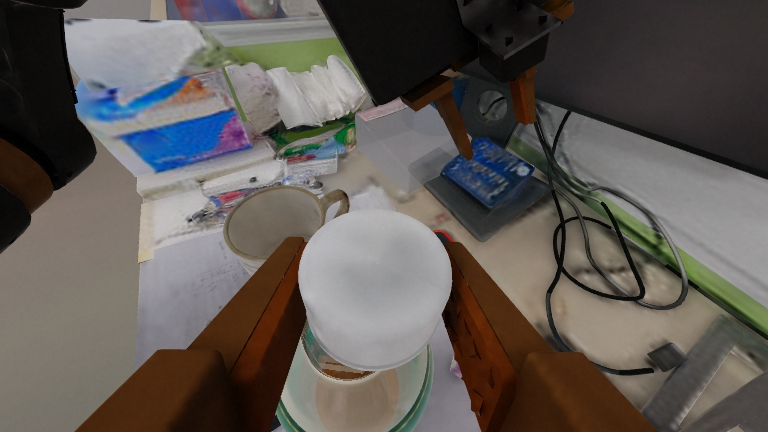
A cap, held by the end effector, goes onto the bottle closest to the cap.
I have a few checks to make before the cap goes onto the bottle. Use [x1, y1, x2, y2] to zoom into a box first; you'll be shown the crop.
[230, 150, 490, 410]
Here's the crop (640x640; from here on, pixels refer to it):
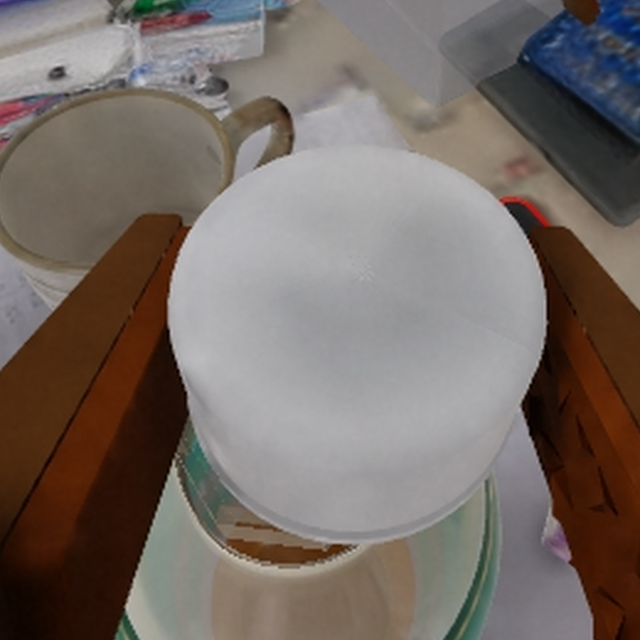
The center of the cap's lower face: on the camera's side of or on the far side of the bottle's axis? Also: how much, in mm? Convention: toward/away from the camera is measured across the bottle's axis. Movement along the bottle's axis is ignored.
1.3 mm to the far side
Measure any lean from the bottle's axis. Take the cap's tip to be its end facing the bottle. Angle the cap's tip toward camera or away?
away
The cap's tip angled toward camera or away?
toward
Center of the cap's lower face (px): [354, 364]
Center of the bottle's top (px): [295, 394]
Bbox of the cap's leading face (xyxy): [190, 236, 514, 546]
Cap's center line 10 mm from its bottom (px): [358, 309]
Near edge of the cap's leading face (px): [360, 547]
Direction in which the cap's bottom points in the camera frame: [-0.06, 0.69, 0.72]
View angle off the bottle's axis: 20°
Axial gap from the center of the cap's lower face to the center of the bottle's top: 4.2 mm
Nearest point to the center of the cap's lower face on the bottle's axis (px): [293, 379]
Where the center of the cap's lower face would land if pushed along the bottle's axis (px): [353, 380]
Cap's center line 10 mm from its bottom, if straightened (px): [359, 316]
